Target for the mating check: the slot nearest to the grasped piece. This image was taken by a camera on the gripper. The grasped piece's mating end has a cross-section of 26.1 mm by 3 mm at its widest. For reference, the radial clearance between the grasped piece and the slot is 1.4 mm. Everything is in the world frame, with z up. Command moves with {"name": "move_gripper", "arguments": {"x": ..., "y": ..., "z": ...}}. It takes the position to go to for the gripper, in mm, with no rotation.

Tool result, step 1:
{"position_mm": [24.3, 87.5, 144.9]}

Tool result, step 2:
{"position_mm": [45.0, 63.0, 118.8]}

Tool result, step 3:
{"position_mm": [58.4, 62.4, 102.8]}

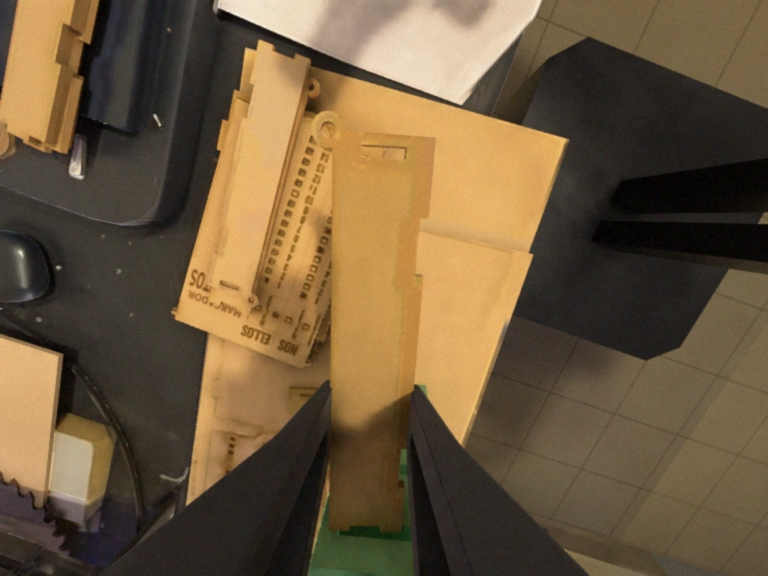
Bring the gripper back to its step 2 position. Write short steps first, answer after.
Now at [58.4, 62.4, 102.8]
Move by [-13.4, 0.6, 16.0]
x: 58.4 - 13.4 = 45.0
y: 62.4 + 0.6 = 63.0
z: 102.8 + 16.0 = 118.8
Answer: {"name": "move_gripper", "arguments": {"x": 45.0, "y": 63.0, "z": 118.8}}
